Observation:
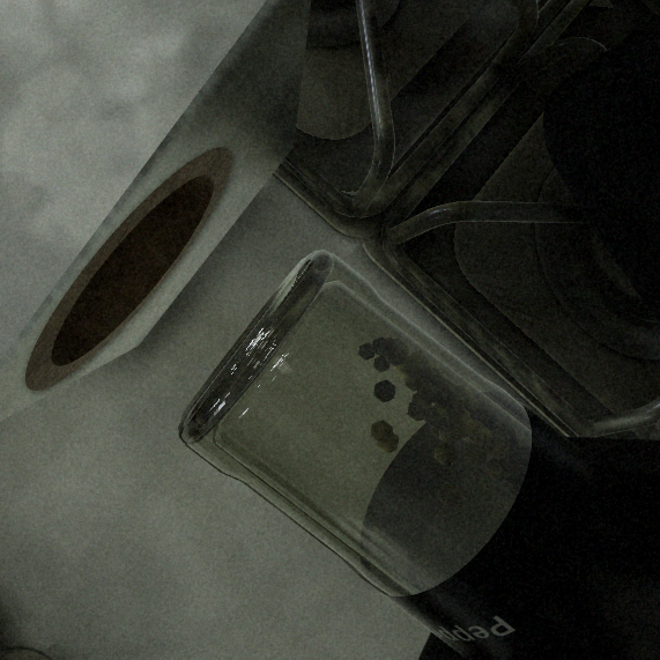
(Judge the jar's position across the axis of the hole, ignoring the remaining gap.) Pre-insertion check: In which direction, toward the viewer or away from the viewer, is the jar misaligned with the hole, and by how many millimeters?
Toward the viewer, 7.9 mm

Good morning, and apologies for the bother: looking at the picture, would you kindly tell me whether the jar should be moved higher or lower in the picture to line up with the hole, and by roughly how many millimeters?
Lower, by 3.1 mm

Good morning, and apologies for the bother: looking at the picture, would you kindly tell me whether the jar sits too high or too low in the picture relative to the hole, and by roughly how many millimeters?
Too high, by 3.1 mm
